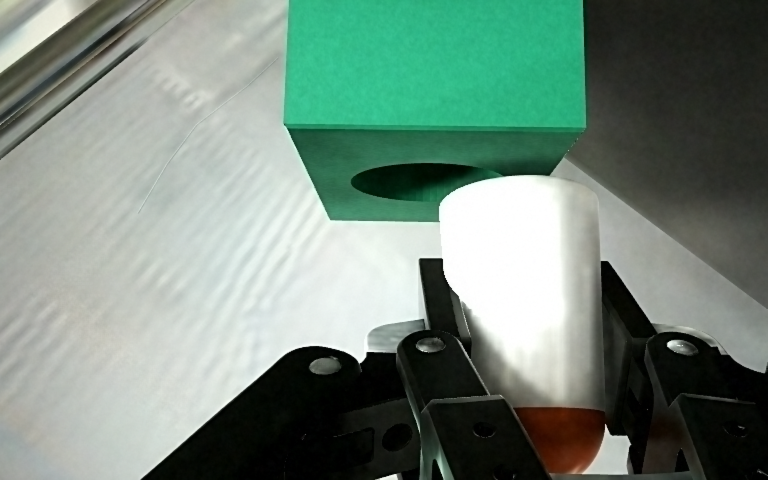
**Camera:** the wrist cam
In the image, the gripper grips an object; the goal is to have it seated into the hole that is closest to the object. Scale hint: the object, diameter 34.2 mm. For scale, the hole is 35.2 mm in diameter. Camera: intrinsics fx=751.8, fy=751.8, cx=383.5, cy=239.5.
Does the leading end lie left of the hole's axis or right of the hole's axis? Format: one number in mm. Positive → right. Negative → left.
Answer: 19.5

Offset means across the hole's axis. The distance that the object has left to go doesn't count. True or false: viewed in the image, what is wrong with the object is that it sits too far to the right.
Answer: True

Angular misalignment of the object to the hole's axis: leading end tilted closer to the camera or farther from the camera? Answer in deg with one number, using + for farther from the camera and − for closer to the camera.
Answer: 8

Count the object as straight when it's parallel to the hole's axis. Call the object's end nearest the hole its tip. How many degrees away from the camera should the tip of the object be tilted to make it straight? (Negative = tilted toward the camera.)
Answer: -8°

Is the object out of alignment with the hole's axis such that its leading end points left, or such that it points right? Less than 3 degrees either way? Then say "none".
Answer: none

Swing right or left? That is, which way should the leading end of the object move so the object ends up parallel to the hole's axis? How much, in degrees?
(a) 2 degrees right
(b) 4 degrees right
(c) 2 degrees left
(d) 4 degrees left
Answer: a
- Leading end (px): (517, 204)
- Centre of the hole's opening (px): (428, 184)
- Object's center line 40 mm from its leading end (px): (527, 388)
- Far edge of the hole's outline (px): (432, 201)
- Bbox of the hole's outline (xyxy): [351, 163, 507, 201]
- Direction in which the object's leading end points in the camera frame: [0.00, -0.95, 0.31]
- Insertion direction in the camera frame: [0.02, -0.99, 0.17]
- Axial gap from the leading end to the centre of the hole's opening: 4.9 mm
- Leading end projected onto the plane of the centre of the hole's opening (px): (517, 182)
